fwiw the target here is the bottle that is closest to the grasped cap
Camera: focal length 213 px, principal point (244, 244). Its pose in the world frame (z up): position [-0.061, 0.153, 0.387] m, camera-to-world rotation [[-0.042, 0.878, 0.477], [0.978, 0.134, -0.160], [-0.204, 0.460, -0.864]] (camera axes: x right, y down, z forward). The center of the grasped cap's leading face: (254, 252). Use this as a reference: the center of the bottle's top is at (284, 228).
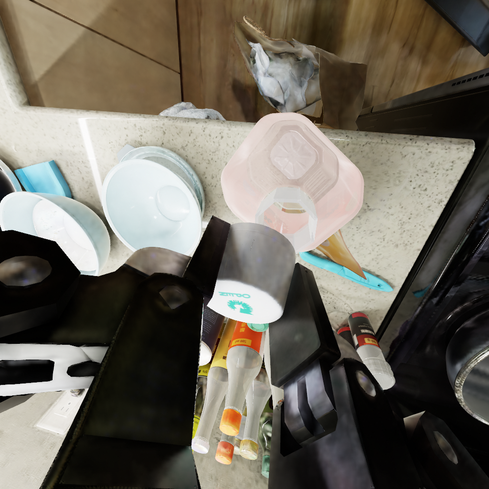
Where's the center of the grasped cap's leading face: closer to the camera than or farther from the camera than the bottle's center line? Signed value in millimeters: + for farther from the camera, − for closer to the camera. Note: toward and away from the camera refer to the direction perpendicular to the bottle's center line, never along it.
+8.2
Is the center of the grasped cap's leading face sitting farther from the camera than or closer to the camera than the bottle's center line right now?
Farther
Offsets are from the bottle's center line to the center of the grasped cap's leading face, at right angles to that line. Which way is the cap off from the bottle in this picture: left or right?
left
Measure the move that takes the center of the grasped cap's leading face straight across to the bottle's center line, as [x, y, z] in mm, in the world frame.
[-7.1, 10.7, 0.0]
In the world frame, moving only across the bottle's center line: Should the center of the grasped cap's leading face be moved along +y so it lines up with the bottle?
Yes
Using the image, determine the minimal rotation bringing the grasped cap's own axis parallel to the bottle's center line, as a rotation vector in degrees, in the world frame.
[-3, -20, 0]
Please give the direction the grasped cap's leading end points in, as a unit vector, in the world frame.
[-0.35, 0.04, -0.94]
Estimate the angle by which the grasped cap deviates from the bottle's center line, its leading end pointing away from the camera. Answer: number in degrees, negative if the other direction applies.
-20
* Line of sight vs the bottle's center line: 23 degrees
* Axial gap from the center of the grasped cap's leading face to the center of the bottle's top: 11.4 mm
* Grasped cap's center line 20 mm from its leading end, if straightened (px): (244, 283)
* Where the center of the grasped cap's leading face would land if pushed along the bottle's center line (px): (258, 239)
